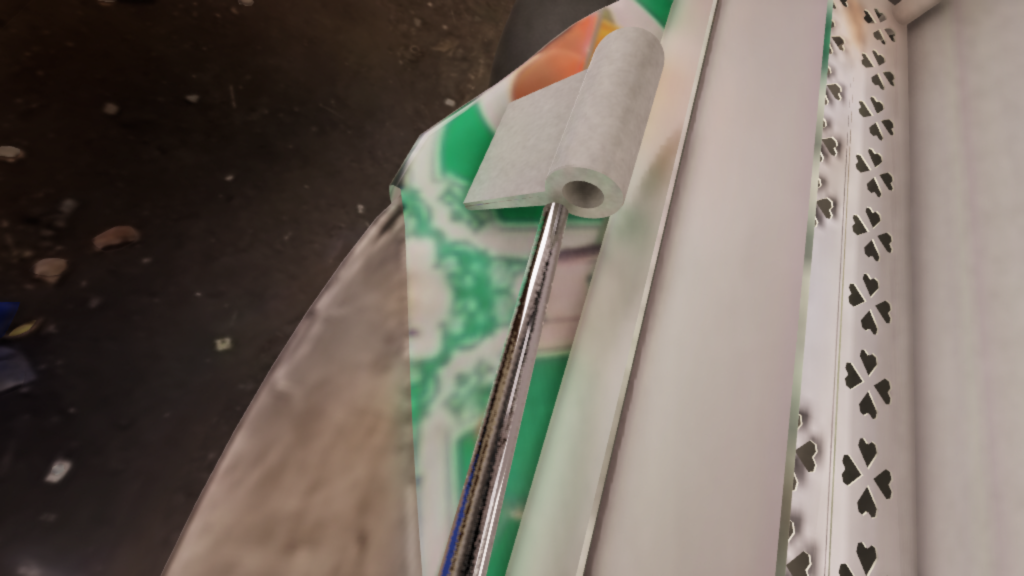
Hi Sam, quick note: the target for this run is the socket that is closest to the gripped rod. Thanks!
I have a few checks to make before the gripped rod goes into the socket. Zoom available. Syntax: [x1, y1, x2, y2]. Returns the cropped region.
[510, 140, 670, 300]
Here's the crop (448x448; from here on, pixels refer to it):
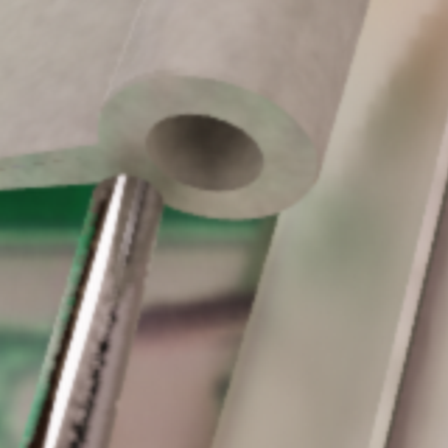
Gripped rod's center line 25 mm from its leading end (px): (76, 400)
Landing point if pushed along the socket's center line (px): (134, 183)
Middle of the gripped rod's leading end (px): (127, 203)
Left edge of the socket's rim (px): (145, 136)
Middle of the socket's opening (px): (203, 154)
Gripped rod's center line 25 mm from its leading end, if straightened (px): (49, 419)
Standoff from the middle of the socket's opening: 2.5 mm
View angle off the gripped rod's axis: 45 deg
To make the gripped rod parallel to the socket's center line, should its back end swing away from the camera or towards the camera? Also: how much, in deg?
Away, 14 deg
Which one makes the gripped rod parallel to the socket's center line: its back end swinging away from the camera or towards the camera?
Away
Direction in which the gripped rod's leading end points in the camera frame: [0.25, -0.83, 0.50]
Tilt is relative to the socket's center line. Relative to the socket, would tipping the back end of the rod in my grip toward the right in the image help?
No
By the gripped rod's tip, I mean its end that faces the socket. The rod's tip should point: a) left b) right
b
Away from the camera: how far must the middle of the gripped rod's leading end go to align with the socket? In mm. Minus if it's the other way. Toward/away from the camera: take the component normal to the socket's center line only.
-8.3
